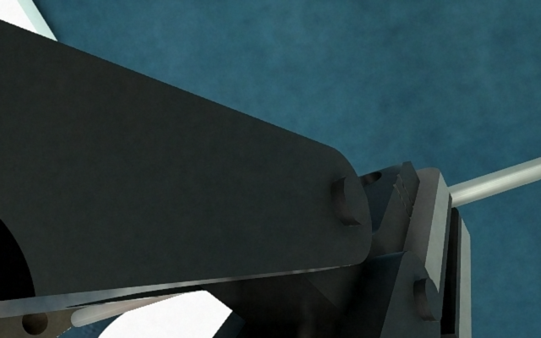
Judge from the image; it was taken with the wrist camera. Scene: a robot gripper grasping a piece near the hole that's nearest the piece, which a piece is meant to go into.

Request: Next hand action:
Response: Swing the piece's tail end 6° toward the top of the picture and 7° further from the camera, pivoting on its leading end. Shift the piece 6.3 mm toward the top of the picture and 4.0 mm nearer to the camera. Then push it straight in.
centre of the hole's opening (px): (35, 321)
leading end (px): (77, 318)
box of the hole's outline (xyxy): [22, 308, 47, 335]
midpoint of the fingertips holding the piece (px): (403, 224)
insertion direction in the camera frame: [-0.83, 0.47, 0.29]
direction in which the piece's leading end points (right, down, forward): [-0.84, 0.37, 0.41]
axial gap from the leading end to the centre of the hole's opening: 14.1 mm
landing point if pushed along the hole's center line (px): (51, 332)
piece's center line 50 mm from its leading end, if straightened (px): (181, 265)
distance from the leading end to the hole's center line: 7.5 mm
